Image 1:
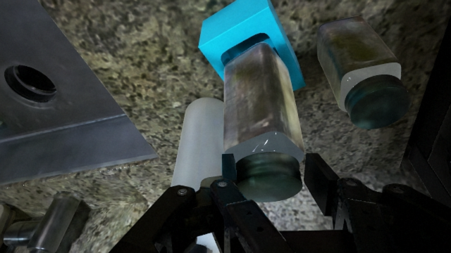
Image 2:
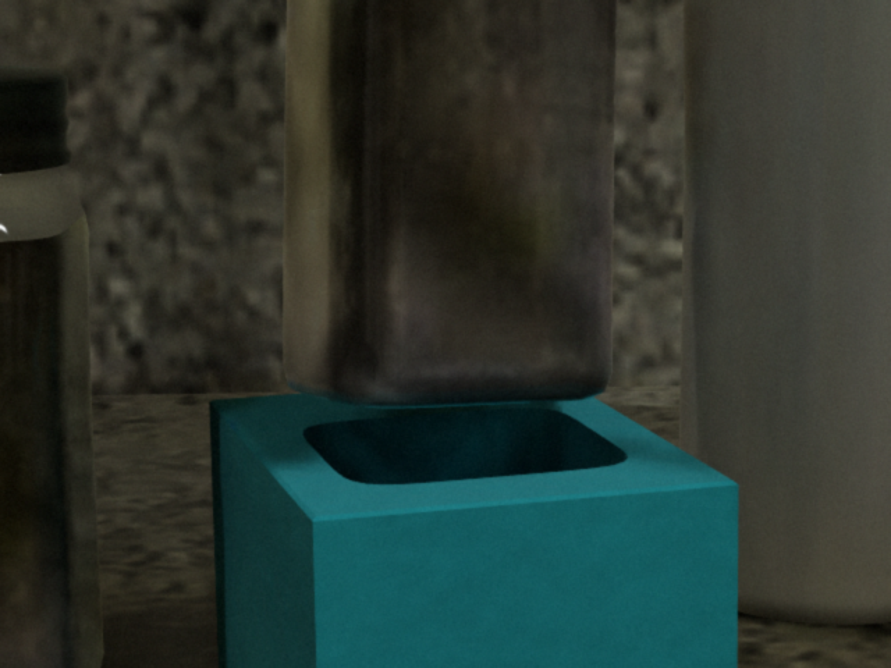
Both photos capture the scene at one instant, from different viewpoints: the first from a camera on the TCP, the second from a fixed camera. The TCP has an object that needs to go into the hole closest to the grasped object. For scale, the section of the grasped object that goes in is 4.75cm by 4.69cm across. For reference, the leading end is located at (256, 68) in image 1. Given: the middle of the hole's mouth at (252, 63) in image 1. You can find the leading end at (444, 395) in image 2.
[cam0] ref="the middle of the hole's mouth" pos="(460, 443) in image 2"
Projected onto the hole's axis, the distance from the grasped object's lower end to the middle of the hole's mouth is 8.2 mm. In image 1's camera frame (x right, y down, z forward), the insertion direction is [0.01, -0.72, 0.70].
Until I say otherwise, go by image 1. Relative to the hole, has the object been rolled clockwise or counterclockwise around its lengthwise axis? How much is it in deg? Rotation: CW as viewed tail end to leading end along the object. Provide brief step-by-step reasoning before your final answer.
Across its leading end, its midline runs from (236, 80) to (278, 54)
Matched to the hole, that would run from (234, 78) to (279, 57)
So it's rolled about 8° counterclockwise
=> 8° counterclockwise
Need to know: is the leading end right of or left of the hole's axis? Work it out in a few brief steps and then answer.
Leading end at (256, 68), hole at (252, 63)
Gap along the axis ≈ 8.2 mm
Pushed straight in, it lands at (255, 63)
Its miss has a component of 2.9 px right
Scale that way ≈ 1.09 px/mm
Offset = 2.9 / 1.09 = 2.7 mm
=> right
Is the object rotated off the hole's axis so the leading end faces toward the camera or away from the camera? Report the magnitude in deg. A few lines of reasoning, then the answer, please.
If it were straight, the object would be seen about 33° from end-on
It's seen about 41° from end-on
Its tail end leans 41 - 33 = 8° away from the camera, so its leading end points toward the camera
=> 8° toward
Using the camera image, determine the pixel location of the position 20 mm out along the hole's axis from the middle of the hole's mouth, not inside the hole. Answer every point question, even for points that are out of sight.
(254, 75)
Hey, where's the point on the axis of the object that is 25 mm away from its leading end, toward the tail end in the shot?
(258, 87)
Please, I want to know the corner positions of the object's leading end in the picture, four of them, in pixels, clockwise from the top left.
(220, 65), (264, 36), (290, 70), (249, 93)
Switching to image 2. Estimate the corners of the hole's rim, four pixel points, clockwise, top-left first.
(289, 424), (553, 404), (646, 464), (352, 488)
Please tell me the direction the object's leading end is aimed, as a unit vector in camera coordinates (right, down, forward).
[0.01, 1.00, 0.05]
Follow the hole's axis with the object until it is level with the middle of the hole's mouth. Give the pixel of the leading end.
(444, 443)
